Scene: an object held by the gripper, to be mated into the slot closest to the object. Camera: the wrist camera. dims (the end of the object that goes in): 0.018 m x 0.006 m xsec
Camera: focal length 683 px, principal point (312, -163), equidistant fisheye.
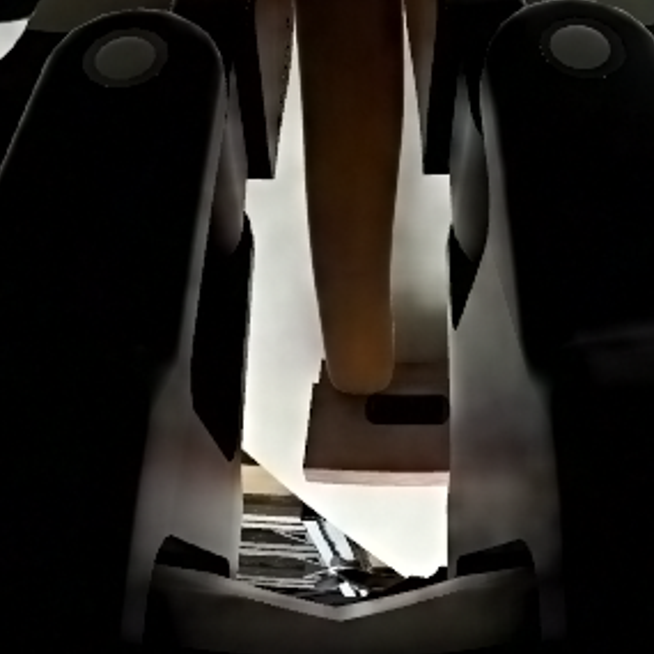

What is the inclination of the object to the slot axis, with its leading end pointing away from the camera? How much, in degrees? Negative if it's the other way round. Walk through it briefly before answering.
Leading end at (360, 386)
50 mm back along its center line: (361, 327)
If it were straight, that would be at (362, 326)
The difference has a component of 1.3 px nearer to the camera
At about 3.49 px/mm, that's 1.3 / 3.49 = 0.4 mm
Its rear end leans asin(0.4 / 50) = 0° that way
Answer: 0
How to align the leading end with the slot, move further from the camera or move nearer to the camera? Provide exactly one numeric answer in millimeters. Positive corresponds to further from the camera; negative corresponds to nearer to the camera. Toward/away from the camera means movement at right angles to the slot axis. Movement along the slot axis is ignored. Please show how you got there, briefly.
Leading end at (360, 386), slot at (407, 409)
Gap along the axis ≈ 0.4 mm
Pushed straight in, it lands at (360, 387)
Its miss has a component of 17.9 px further from the camera
Scale that way ≈ 2.89 px/mm
Offset = 17.9 / 2.89 = 6.2 mm
Answer: -6.2
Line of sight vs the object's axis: 18°
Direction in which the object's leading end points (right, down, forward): [0.05, 0.90, 0.43]
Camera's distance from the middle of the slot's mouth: 22.6 cm
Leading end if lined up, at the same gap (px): (407, 409)
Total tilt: 1°
